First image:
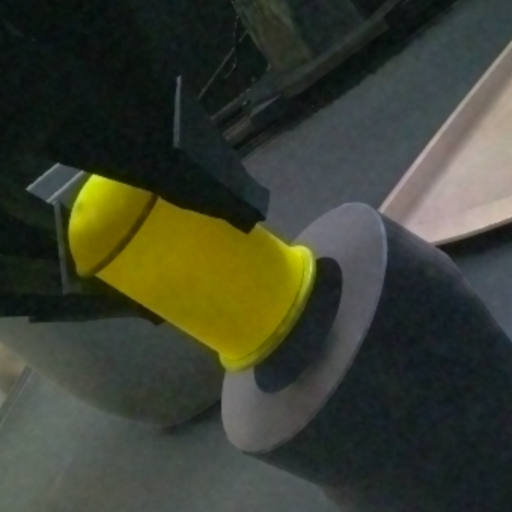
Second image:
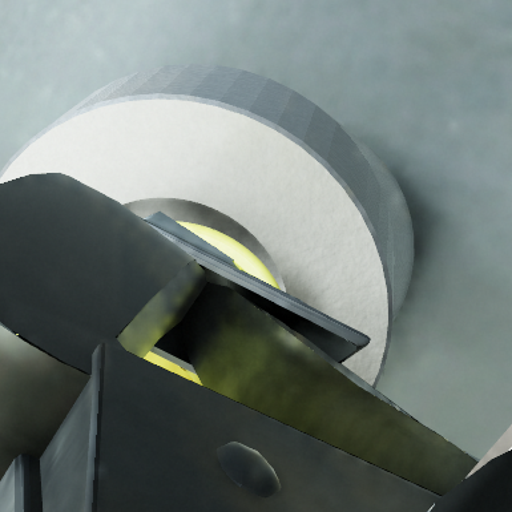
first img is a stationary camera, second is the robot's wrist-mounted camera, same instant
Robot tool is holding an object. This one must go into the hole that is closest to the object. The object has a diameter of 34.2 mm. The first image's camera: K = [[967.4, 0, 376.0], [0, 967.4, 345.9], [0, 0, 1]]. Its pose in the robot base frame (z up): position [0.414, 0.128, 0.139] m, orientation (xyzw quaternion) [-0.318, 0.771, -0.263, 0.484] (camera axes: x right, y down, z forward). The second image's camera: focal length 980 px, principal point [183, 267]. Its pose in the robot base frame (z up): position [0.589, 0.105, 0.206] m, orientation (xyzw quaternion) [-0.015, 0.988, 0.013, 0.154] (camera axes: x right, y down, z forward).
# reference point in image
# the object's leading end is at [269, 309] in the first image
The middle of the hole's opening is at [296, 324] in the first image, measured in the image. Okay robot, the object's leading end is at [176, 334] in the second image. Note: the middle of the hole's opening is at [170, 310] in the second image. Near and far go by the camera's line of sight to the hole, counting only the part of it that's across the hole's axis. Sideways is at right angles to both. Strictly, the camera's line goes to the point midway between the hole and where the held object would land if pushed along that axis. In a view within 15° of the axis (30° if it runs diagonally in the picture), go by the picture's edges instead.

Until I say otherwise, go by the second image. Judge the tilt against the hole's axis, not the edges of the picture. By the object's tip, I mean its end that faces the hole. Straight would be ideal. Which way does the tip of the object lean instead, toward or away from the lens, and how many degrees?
Away from the lens, 5°
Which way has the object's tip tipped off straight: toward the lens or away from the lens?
Away from the lens, by 5°.
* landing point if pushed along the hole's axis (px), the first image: [300, 326]
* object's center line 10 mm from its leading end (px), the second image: [160, 359]
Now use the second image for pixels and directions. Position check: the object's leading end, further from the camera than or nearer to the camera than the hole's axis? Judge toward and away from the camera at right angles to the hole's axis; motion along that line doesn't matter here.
nearer
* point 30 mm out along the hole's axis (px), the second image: [119, 407]
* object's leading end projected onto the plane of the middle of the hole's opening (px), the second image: [189, 308]
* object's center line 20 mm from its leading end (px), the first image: [200, 263]
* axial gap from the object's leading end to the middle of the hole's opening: 9.2 mm
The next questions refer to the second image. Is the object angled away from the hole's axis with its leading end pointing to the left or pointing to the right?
right
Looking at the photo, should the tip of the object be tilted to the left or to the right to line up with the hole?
To the left.
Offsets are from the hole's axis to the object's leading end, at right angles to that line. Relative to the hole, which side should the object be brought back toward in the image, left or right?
Left
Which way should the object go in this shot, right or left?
It should go left.
